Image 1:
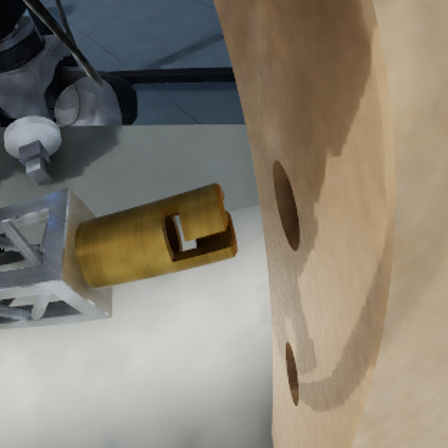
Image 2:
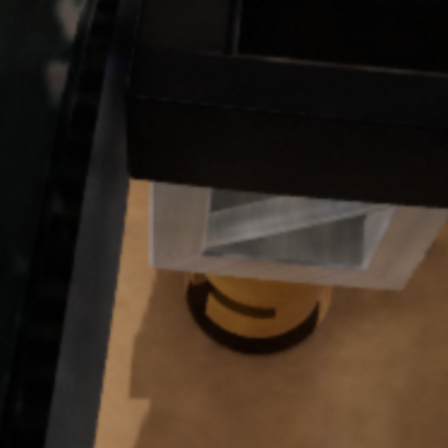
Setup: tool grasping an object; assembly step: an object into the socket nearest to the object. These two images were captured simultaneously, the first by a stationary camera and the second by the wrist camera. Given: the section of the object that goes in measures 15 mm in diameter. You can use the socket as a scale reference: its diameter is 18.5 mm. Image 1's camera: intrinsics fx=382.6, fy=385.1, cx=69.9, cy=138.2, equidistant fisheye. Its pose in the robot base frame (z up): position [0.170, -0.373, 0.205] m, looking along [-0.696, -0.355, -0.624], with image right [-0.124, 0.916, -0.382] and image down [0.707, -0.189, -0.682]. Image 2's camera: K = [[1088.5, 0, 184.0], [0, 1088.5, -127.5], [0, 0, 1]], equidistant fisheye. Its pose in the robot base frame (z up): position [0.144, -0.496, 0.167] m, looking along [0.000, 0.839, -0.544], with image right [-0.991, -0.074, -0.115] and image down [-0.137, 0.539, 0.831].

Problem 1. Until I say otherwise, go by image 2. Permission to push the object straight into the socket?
No. Swing the object's back end 2.0° to the left and 7.4° toward the bottom of the picture, pivoting on its leading end. Move the object 1.8 mm toward the top of the picture. Then slide it straight in.
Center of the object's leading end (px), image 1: (229,218)
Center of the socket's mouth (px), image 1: (285,205)
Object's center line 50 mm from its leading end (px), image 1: (17,269)
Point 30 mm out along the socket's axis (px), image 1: (142,239)
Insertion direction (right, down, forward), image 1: [0.92, -0.25, -0.30]
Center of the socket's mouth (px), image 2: (258,283)
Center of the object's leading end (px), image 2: (256,277)
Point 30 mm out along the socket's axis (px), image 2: (275,223)
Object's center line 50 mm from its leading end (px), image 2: (314,54)
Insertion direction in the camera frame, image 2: [0.01, 0.55, 0.84]
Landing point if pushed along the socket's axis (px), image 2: (251,297)
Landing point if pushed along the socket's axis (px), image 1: (287,203)
